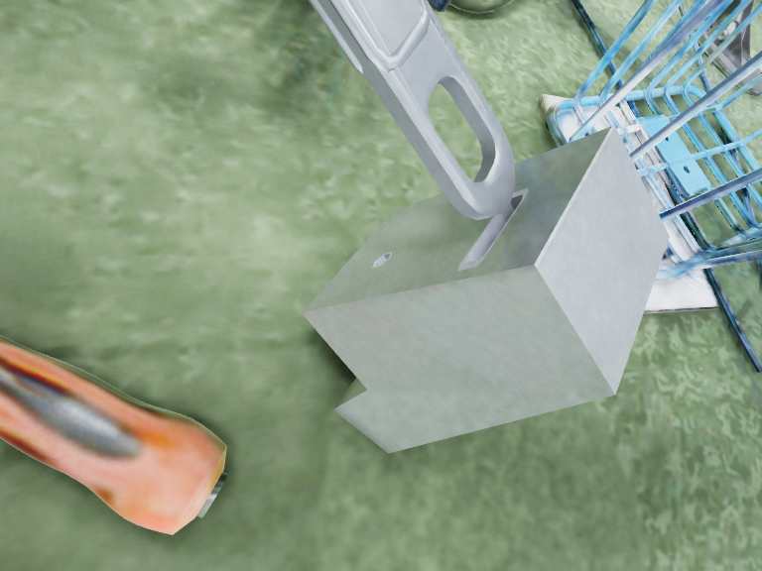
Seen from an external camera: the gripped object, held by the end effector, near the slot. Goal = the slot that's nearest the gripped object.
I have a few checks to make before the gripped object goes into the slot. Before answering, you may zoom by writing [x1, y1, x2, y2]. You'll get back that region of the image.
[340, 0, 720, 380]
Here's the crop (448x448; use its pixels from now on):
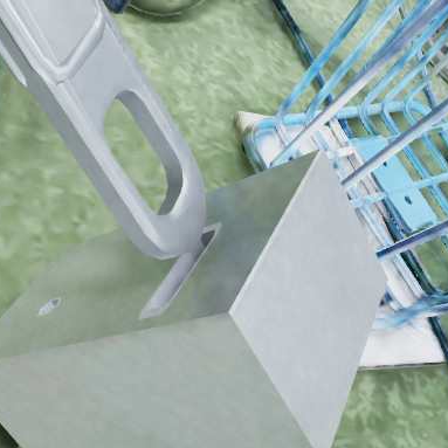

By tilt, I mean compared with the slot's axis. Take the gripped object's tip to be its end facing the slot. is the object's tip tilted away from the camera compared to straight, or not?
yes

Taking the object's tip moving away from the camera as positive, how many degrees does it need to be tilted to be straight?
-8°

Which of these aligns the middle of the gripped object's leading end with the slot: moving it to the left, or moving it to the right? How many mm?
Left, 4 mm

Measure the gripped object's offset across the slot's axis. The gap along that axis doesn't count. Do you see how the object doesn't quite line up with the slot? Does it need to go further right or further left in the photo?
It needs to go further left.
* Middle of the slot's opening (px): [182, 267]
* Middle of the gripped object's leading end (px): [192, 241]
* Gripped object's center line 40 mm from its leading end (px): [74, 53]
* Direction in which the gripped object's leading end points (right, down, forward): [0.58, 0.67, 0.46]
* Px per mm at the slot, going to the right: 5.2
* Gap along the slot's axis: 4 mm
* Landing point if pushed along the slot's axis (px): [203, 259]
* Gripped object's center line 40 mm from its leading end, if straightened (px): [74, 50]
